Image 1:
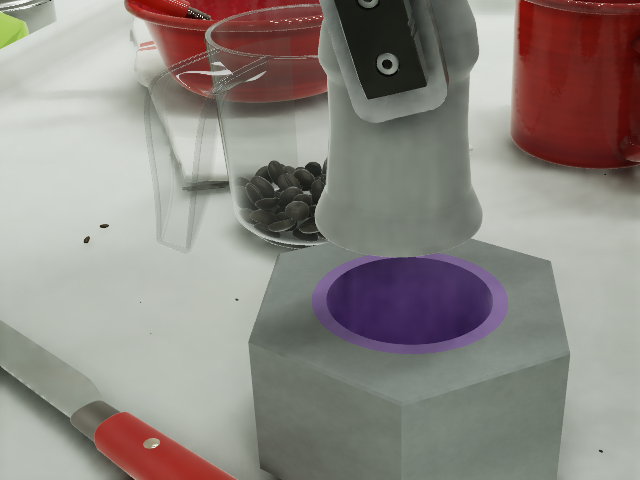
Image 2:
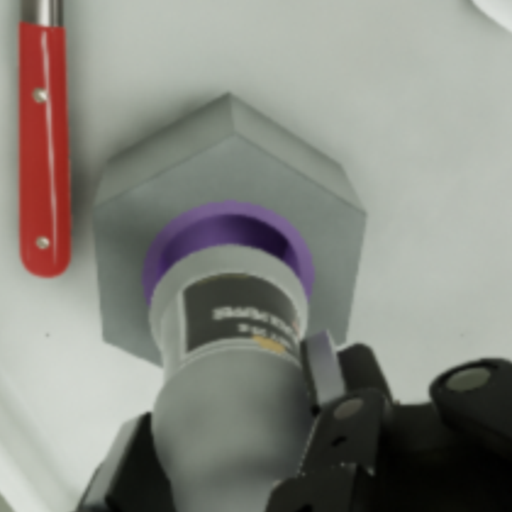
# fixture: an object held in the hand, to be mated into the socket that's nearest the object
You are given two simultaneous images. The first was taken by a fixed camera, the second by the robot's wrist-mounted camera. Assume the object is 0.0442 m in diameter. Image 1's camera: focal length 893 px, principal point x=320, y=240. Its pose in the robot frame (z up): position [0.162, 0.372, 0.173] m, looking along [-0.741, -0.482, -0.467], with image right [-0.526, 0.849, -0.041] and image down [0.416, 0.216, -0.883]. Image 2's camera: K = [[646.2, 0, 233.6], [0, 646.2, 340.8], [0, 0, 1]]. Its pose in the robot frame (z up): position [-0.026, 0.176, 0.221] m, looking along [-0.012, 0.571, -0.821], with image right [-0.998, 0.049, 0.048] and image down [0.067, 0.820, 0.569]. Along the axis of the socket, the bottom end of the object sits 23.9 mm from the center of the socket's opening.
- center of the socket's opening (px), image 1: x=408, y=297
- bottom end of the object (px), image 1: x=398, y=219
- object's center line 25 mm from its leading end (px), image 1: x=398, y=130
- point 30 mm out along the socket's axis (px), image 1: x=409, y=199
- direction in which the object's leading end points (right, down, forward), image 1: [0.04, 0.89, 0.46]
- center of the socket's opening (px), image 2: x=228, y=282
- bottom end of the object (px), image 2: x=228, y=314
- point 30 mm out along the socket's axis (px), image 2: x=233, y=335
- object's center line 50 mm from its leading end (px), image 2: x=239, y=435
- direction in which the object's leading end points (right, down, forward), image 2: [-0.05, -0.56, 0.82]
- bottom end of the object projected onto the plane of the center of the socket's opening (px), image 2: x=225, y=273
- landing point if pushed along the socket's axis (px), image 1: x=398, y=295
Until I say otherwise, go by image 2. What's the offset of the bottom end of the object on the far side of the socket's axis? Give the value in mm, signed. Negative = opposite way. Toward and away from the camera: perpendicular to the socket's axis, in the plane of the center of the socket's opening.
-3.0
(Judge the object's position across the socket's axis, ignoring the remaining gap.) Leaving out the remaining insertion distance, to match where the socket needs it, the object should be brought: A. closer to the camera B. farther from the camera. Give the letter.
B
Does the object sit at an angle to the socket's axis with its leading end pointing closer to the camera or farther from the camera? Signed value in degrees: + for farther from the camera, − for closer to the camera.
0
